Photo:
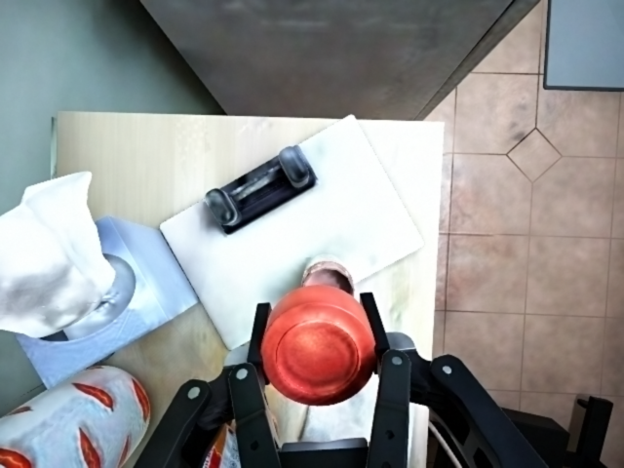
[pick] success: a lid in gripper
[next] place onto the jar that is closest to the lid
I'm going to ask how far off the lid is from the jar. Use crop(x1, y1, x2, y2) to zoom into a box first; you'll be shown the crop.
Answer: crop(220, 200, 420, 400)
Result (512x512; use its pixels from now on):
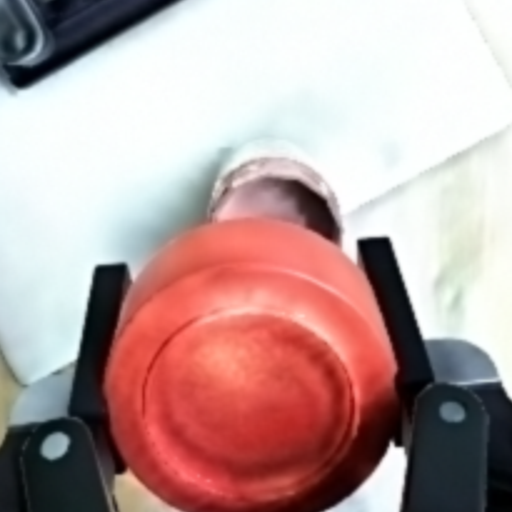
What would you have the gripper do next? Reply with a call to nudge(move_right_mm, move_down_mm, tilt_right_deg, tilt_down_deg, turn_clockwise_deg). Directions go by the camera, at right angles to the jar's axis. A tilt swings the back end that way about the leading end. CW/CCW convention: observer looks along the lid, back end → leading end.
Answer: nudge(9.1, 5.2, 0, -10, 0)
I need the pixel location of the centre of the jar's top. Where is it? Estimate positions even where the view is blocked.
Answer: (276, 239)
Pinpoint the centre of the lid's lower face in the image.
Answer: (251, 343)
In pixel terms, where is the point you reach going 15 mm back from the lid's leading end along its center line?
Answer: (251, 387)
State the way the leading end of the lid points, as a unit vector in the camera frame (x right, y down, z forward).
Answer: [0.02, -0.19, 0.98]
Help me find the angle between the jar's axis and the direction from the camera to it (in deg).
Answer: 14
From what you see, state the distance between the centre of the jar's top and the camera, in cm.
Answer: 26.2 cm
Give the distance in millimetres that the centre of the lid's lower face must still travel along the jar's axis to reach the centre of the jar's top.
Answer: Unclear when looking along the axis: about 106 to 133 mm. A side view would settle it.
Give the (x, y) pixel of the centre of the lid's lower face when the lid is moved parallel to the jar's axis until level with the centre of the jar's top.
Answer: (251, 225)
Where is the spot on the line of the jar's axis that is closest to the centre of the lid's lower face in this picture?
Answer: (295, 368)
